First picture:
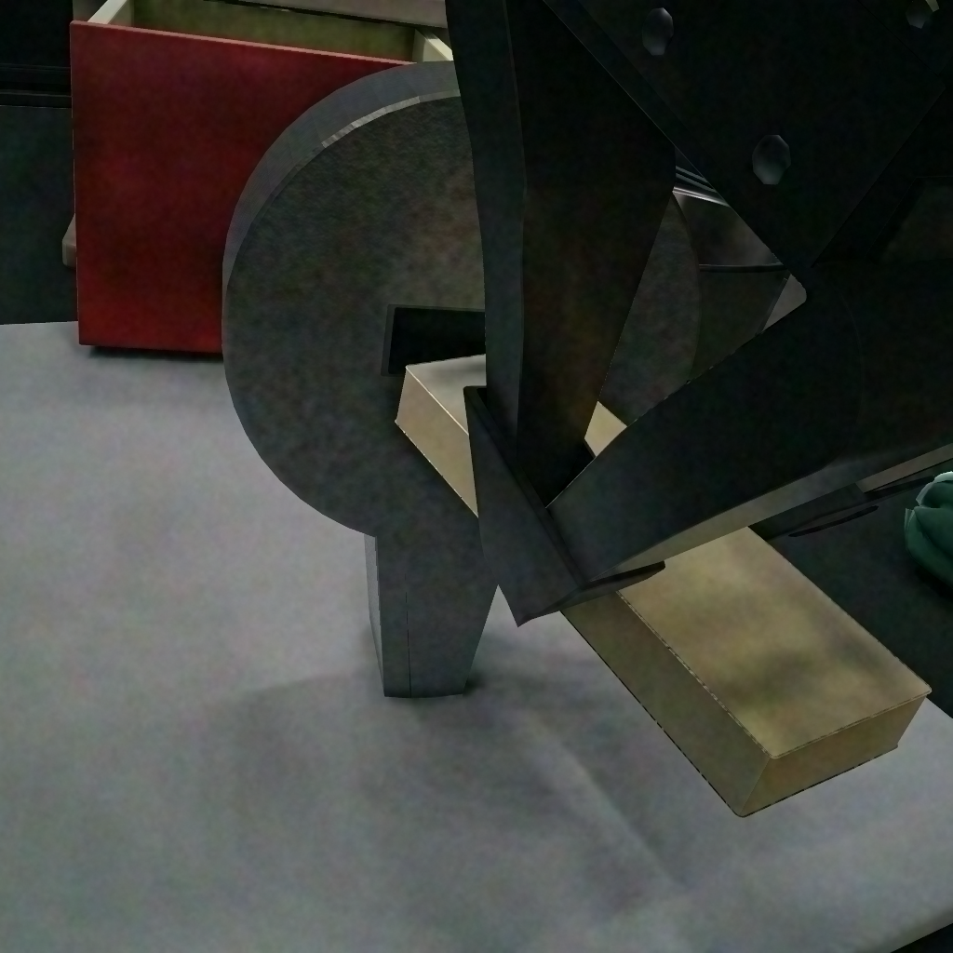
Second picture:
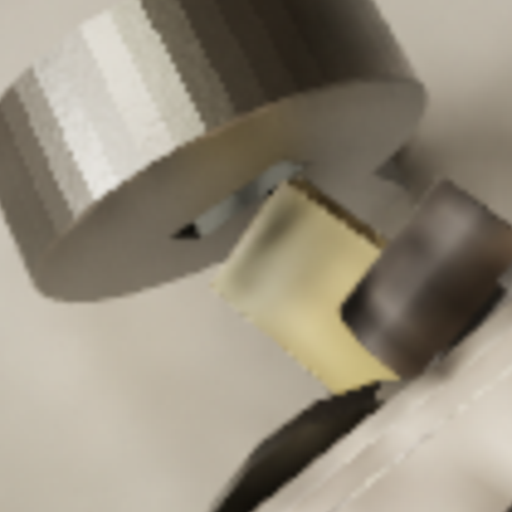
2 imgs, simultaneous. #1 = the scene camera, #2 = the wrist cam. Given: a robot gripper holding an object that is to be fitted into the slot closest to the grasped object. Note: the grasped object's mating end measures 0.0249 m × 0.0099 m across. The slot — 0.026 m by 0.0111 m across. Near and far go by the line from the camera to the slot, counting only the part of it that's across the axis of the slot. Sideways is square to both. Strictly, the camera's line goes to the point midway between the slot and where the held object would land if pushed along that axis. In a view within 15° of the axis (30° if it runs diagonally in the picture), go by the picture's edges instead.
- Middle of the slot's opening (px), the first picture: [472, 344]
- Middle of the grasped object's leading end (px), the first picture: [465, 382]
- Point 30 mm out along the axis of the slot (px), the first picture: [516, 430]
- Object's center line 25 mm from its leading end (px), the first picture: [558, 474]
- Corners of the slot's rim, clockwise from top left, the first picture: [394, 307], [556, 315], [545, 379], [387, 373]
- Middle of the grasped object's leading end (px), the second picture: [255, 230]
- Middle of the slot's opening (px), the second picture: [238, 202]
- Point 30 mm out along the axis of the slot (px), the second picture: [314, 353]
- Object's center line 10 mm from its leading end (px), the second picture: [297, 264]
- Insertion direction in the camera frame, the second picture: [-0.44, -0.85, 0.28]
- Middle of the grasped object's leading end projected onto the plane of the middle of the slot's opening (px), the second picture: [243, 206]
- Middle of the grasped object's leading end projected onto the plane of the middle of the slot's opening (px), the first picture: [459, 369]

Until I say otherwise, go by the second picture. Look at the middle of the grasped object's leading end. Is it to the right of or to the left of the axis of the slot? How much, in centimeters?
0.0 cm

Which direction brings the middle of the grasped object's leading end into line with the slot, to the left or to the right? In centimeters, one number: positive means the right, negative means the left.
0.0

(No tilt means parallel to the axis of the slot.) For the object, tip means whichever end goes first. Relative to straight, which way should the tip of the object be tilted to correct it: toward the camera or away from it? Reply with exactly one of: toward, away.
toward

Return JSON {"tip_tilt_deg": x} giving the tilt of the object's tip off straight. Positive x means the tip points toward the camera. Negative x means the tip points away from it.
{"tip_tilt_deg": -2}

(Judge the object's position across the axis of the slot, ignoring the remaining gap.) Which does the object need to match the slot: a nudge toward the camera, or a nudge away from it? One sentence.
It needs a nudge toward the camera.

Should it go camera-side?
Yes.

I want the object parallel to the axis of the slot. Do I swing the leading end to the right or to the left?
Right

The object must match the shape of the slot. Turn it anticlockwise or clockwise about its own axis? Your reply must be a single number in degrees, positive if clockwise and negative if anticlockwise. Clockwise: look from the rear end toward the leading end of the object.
-1

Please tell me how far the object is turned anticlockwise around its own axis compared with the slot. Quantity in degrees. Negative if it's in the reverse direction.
-1

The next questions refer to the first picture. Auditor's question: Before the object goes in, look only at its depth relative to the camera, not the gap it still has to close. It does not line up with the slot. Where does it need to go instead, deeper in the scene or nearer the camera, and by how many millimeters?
Nearer the camera, 3 mm

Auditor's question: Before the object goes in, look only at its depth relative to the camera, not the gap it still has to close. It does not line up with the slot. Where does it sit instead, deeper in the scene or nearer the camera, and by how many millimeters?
Deeper in the scene, 3 mm
